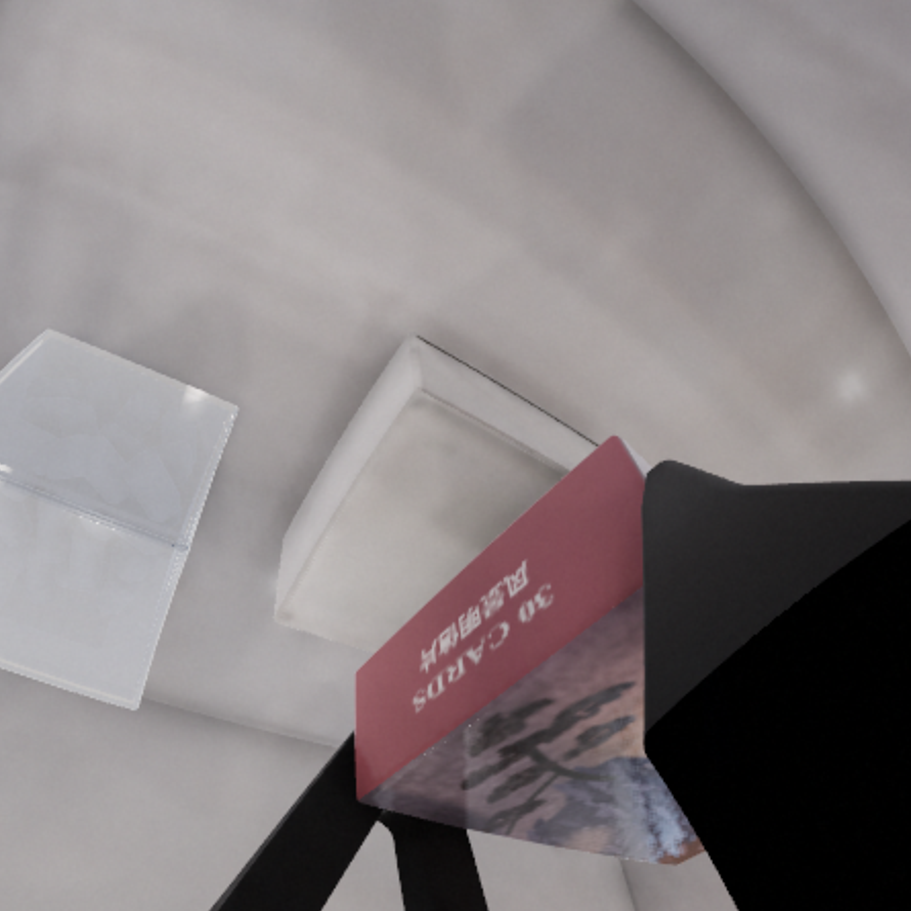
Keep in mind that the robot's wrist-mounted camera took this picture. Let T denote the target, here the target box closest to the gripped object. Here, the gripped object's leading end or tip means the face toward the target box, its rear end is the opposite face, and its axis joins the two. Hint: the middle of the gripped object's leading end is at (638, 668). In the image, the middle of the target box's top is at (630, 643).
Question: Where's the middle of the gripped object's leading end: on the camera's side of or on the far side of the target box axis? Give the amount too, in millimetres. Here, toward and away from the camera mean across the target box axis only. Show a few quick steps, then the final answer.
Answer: Leading end at (638, 668), target box at (630, 643)
Gap along the axis ≈ 21.7 mm
Pushed straight on, it lands at (603, 583)
Its miss has a component of 65.1 px towards the camera
Scale that way ≈ 2.86 px/mm
Offset = 65.1 / 2.86 = 22.8 mm
Final answer: 22.8 mm to the camera's side
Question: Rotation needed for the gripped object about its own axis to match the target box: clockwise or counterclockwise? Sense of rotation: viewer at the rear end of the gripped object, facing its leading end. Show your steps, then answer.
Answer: Across its leading end, its midline runs from (532, 741) to (761, 580)
Matched to the target box, that would run from (543, 745) to (752, 572)
So it's rolled about 7° clockwise
Final answer: counterclockwise
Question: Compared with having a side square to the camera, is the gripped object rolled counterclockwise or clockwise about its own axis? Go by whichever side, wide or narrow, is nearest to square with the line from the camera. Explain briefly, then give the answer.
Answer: Across its leading end, its midline runs from (532, 741) to (761, 580)
Square to the camera, that would run from (499, 719) to (775, 615)
So it's rolled about 24° counterclockwise
Final answer: counterclockwise
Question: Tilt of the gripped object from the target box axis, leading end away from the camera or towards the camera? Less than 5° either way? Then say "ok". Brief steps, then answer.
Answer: Leading end at (638, 668)
10 mm back along its center line: (655, 714)
If it were straight, that would be at (656, 715)
The difference has a component of 0.9 px towards the camera
At about 2.74 px/mm, that's 0.9 / 2.74 = 0.3 mm
Its rear end leans asin(0.3 / 10) = 2° that way, so its leading end points away from the camera
Final answer: ok
